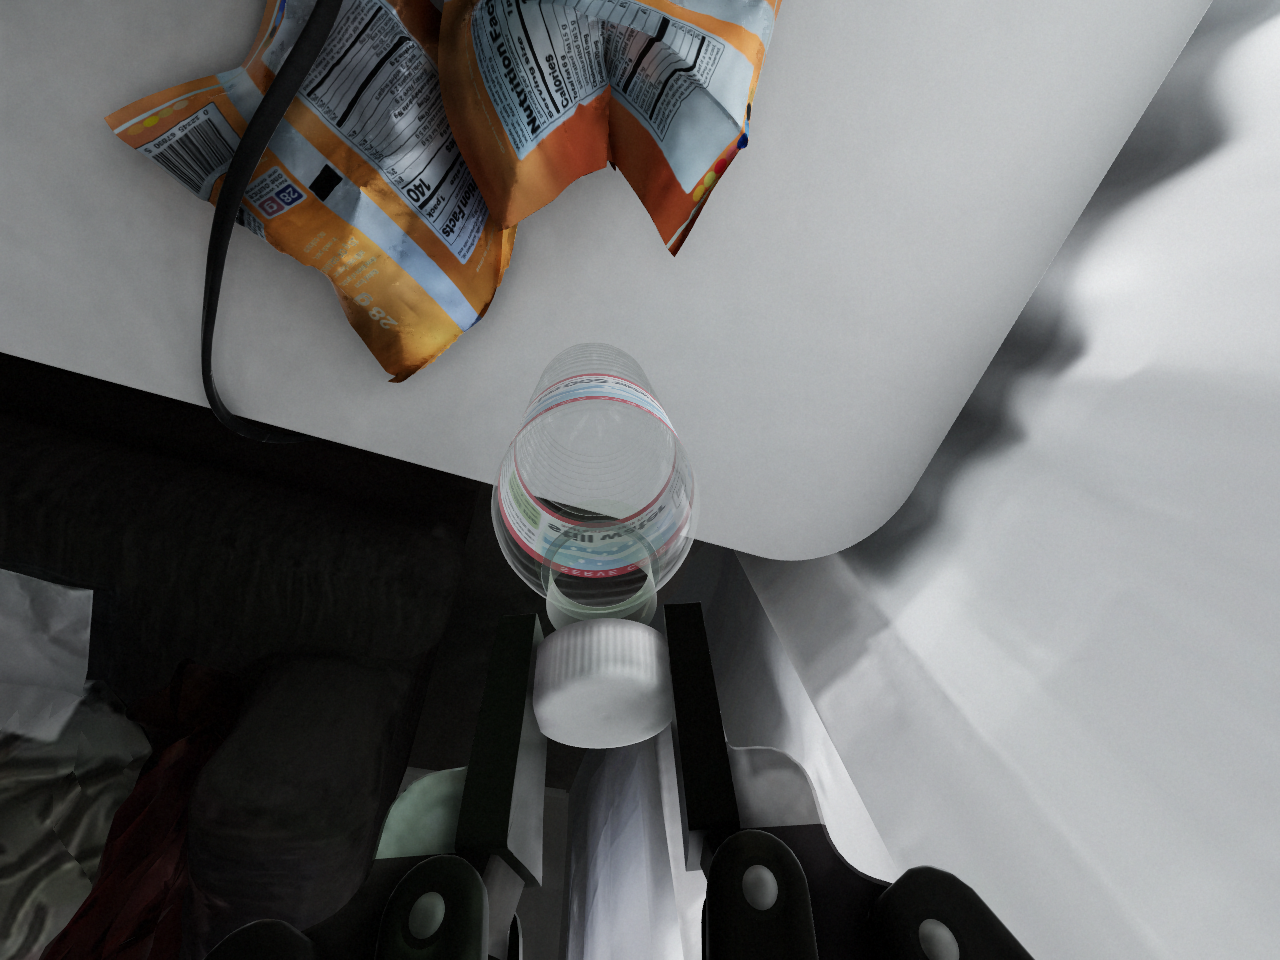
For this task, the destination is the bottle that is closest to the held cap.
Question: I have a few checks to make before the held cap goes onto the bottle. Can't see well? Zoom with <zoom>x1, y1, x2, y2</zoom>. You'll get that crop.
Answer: <zoom>470, 440, 820, 790</zoom>
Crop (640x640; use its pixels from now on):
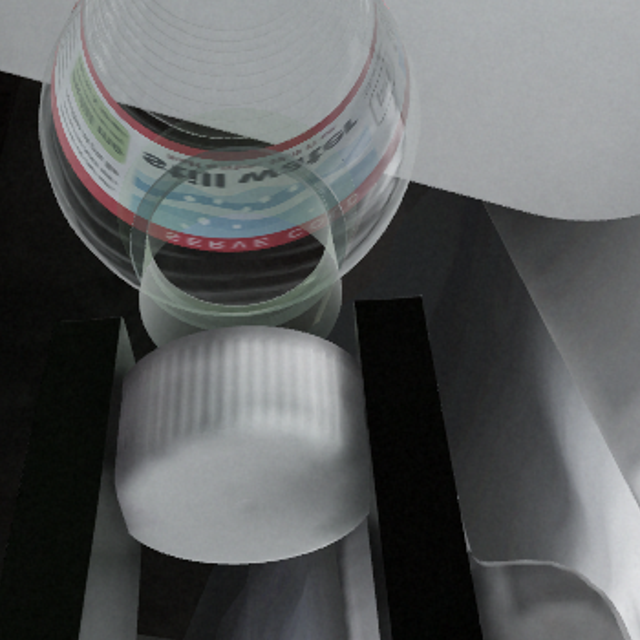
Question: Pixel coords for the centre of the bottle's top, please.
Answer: (239, 247)
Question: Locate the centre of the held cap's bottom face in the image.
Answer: (245, 403)
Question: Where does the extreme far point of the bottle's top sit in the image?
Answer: (243, 334)
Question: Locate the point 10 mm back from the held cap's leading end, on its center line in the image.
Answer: (246, 495)
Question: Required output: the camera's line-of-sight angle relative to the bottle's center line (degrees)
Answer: 34
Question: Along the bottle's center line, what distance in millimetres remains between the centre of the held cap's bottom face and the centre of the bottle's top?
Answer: 23.2 mm
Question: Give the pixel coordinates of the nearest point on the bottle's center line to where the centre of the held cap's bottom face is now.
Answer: (245, 372)
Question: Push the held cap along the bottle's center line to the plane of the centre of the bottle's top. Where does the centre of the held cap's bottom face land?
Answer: (239, 274)
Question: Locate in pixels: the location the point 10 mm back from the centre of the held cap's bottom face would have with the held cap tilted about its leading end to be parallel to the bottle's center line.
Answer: (248, 478)
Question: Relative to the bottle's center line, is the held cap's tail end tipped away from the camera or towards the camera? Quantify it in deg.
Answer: 15° away
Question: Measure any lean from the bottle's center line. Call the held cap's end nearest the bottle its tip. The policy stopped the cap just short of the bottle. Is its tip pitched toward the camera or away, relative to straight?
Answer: Its tip is pitched toward the camera.
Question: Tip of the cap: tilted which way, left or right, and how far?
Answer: 2° to the right
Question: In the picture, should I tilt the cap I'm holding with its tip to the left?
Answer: Yes
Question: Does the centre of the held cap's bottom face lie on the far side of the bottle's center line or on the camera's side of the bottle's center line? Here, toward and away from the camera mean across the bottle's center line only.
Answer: far side
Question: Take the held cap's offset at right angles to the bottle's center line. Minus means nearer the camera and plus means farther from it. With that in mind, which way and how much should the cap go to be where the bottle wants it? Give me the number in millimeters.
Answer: -4.2 mm
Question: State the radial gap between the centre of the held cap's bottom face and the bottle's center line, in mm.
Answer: 4.2
